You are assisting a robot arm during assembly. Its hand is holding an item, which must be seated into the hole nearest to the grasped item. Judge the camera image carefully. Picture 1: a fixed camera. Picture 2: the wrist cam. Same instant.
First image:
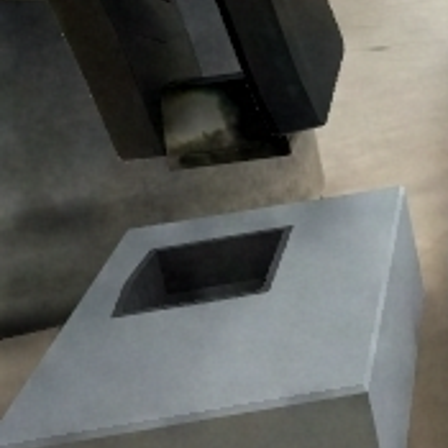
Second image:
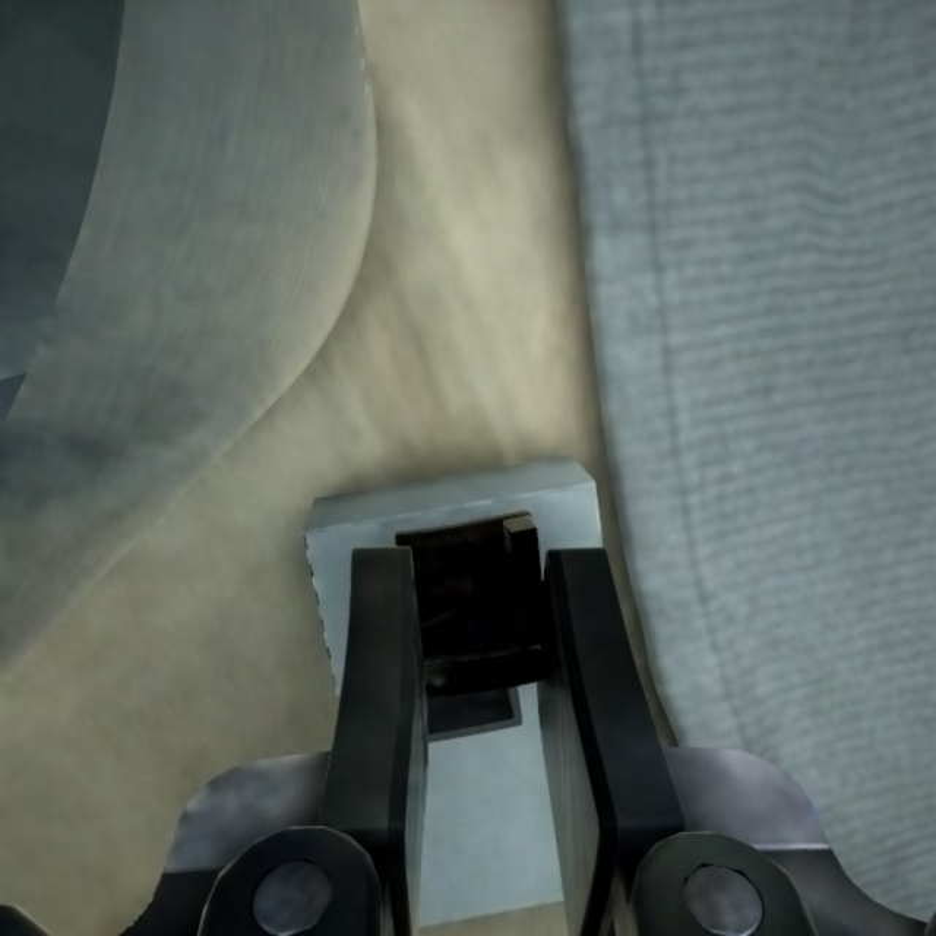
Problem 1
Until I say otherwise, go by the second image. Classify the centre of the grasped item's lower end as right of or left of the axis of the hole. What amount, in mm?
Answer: right, 5 mm
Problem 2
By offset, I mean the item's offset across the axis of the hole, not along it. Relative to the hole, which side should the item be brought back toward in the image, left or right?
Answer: Left
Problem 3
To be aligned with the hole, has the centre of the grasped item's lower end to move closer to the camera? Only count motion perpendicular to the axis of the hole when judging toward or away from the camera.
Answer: no
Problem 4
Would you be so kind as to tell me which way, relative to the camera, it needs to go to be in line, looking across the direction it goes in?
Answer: Away from the camera
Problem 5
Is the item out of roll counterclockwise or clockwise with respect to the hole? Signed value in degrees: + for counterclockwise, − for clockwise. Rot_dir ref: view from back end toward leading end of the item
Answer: -1.9
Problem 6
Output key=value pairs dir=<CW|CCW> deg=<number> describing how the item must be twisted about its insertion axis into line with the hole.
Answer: dir=CCW deg=1.9
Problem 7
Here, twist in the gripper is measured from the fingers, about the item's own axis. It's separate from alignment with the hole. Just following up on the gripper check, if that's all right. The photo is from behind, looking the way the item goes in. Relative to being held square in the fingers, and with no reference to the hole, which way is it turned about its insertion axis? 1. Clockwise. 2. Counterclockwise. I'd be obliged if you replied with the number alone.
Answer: 2
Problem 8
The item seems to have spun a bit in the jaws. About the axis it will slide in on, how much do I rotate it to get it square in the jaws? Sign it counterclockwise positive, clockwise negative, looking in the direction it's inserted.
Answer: -6.2°
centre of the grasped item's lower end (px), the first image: [241, 141]
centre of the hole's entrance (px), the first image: [203, 269]
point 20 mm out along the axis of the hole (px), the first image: [170, 129]
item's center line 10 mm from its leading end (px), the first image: [228, 74]
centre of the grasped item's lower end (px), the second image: [469, 596]
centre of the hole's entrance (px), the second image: [440, 663]
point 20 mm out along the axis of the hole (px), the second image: [448, 739]
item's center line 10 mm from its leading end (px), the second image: [477, 629]
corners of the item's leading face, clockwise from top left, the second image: [388, 528], [529, 508], [545, 661], [411, 682]
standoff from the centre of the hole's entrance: 13 mm
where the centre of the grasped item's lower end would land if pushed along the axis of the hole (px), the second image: [461, 561]
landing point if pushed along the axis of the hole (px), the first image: [260, 224]
